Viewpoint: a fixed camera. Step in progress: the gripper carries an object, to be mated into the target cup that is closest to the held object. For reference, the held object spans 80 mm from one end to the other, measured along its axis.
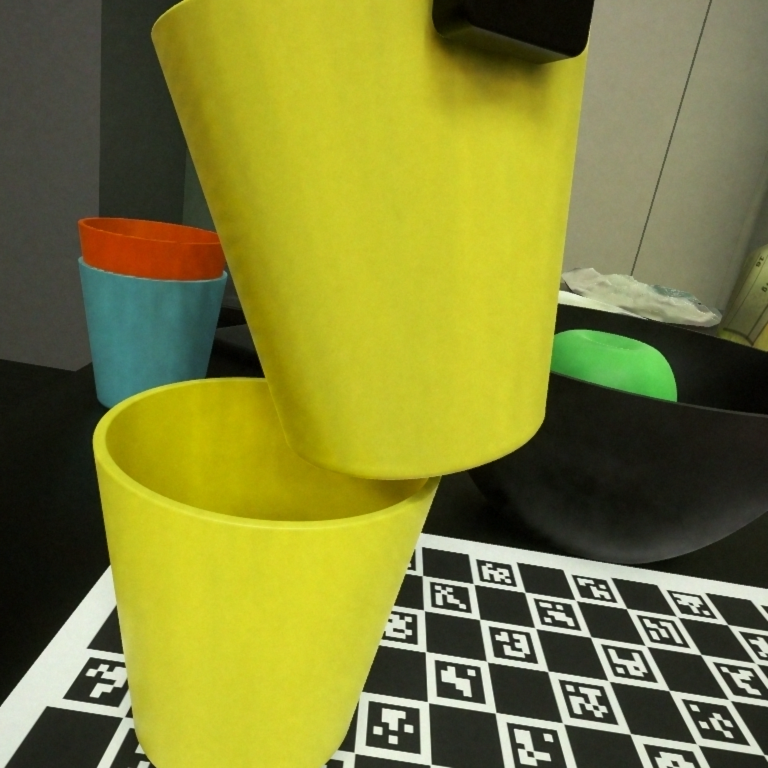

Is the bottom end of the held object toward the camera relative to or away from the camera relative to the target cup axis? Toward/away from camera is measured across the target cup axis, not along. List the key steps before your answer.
Lower end at (413, 421), target cup at (278, 434)
Gap along the axis ≈ 8.9 mm
Pushed straight in, it lands at (406, 456)
Its miss has a component of 3.3 px toward the camera
Scale that way ≈ 1.8 px/mm
Offset = 3.3 / 1.8 = 1.8 mm
Answer: Toward
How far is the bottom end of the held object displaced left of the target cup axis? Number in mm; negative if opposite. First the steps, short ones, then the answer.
Lower end at (413, 421), target cup at (278, 434)
Gap along the axis ≈ 8.9 mm
Pushed straight in, it lands at (406, 456)
Its miss has a component of 130.7 px right
Scale that way ≈ 4.3 px/mm
Offset = 130.7 / 4.3 = 30.4 mm
Answer: -30.4
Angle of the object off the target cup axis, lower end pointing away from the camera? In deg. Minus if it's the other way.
+1
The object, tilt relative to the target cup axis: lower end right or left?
Right
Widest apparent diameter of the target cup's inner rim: 325 px
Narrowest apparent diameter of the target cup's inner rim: 138 px
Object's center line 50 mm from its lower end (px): (389, 193)
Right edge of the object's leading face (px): (540, 408)
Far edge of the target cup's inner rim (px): (298, 384)
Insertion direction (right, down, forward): [-0.16, 0.94, 0.31]
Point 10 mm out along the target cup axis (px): (282, 394)
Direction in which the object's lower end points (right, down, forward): [0.11, 0.94, 0.33]
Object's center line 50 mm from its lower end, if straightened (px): (457, 194)
